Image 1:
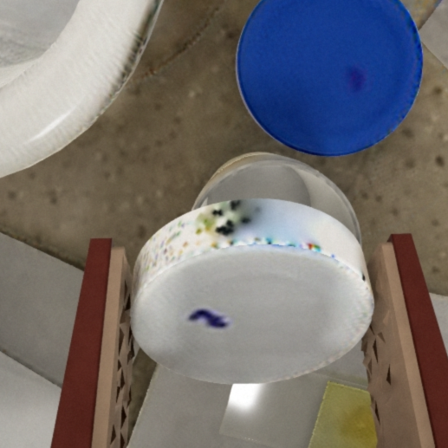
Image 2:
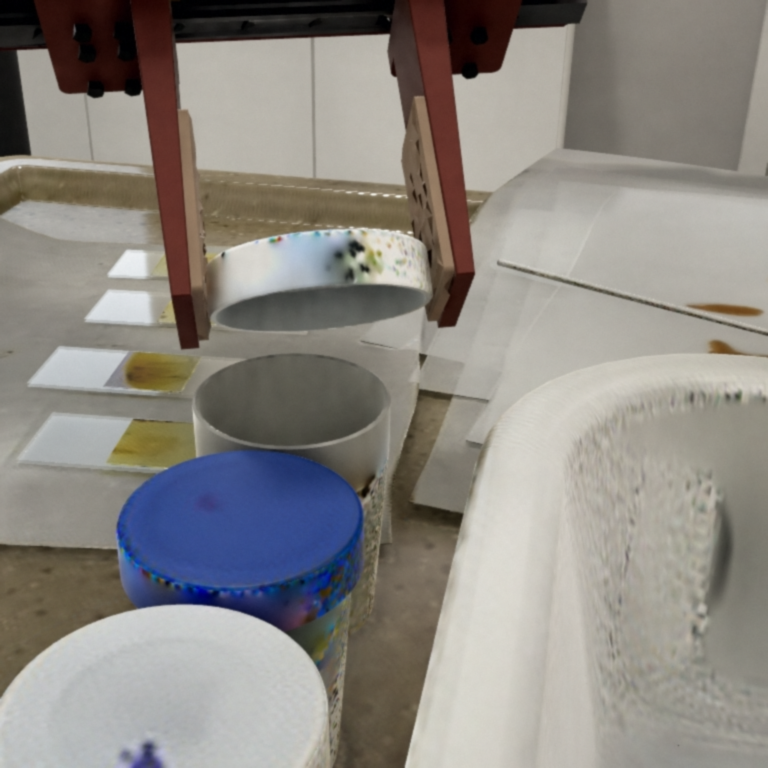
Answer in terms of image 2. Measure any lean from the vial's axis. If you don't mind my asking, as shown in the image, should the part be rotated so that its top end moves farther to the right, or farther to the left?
Its top end should move 4° farther to the right.
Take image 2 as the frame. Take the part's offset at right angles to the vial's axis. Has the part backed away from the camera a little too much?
Yes
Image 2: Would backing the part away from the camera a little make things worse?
Yes
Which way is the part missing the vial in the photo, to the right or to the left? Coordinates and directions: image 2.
It's missing it to the right.
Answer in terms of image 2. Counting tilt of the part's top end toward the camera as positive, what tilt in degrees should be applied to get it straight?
36°
